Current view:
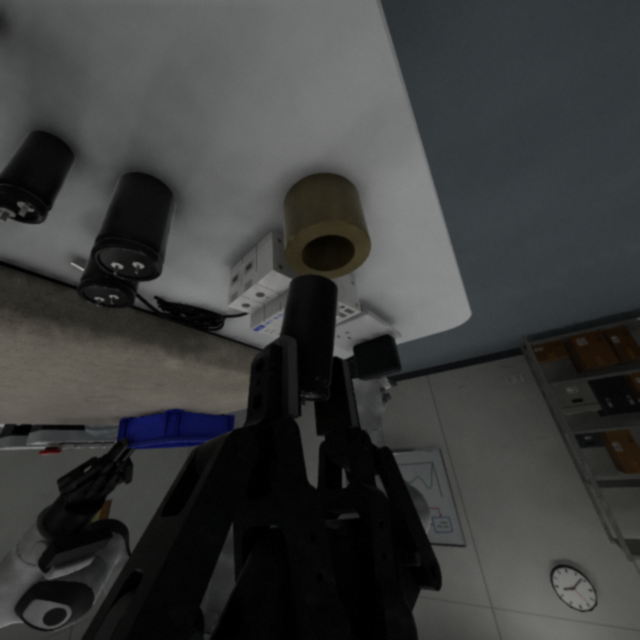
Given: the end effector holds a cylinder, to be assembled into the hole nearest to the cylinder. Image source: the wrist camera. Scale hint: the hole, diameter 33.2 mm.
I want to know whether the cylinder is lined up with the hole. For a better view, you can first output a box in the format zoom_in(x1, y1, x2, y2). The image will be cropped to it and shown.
zoom_in(200, 190, 440, 430)
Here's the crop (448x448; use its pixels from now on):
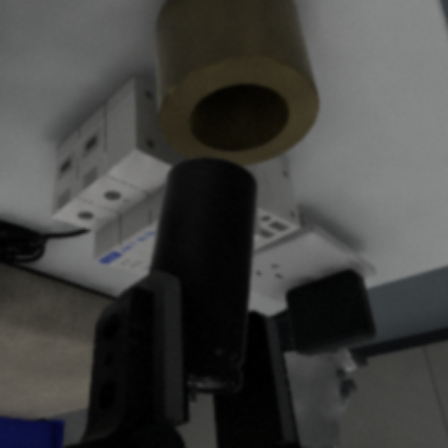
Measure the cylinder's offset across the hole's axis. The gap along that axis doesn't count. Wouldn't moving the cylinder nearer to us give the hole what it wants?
Yes
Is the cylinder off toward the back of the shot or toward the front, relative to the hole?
Toward the back
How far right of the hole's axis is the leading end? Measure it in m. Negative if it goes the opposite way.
-0.0112
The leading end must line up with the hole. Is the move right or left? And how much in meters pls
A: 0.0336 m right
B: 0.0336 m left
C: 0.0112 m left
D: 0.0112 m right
D
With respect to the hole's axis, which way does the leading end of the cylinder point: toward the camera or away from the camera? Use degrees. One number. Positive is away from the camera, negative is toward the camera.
-1
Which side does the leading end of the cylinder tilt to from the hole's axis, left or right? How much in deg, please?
right, 11°
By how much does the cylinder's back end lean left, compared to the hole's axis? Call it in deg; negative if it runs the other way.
11
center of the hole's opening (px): [239, 120]
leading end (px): [212, 182]
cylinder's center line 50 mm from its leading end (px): [192, 334]
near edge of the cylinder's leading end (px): [207, 155]
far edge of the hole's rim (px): [241, 151]
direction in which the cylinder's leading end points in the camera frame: [0.10, -0.90, 0.42]
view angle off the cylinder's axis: 58°
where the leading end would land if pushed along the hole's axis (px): [207, 132]
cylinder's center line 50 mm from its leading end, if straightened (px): [227, 333]
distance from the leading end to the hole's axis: 0.0119 m
